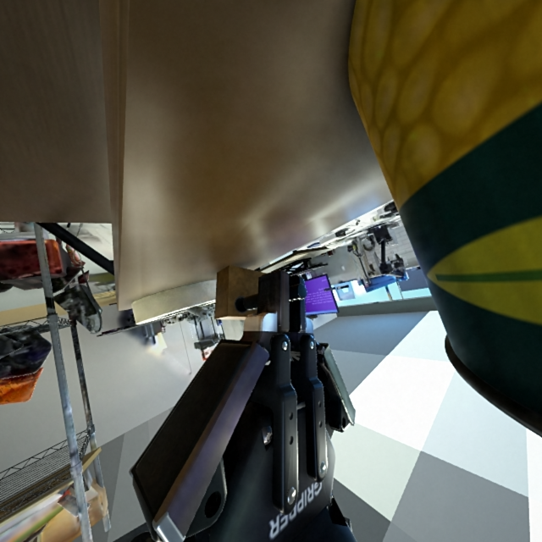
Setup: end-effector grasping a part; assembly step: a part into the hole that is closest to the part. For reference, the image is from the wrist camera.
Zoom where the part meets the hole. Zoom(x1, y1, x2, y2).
zoom(180, 250, 280, 350)
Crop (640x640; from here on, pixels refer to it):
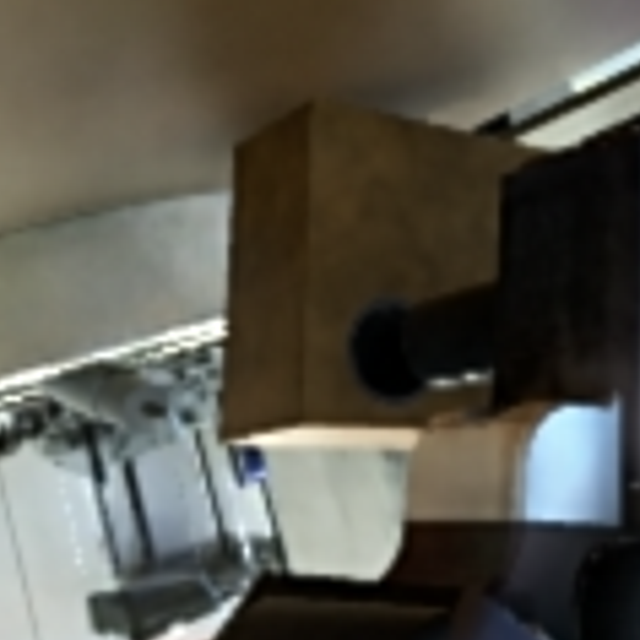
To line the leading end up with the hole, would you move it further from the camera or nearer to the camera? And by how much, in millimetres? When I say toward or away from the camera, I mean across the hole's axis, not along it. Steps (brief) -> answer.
Leading end at x=439, y=341, hole at x=395, y=350
Gap along the axis ≈ 22.0 mm
Pushed straight in, it lands at x=350, y=365
Its miss has a component of 46.6 px nearer to the camera
Scale that way ≈ 6.11 px/mm
Offset = 46.6 / 6.11 = 7.6 mm
=> 7.6 mm further
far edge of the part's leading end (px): x=474, y=331
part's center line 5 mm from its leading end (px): x=463, y=335
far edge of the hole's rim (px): x=432, y=340
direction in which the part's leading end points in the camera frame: [-0.69, 0.25, 0.68]
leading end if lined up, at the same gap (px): x=485, y=326
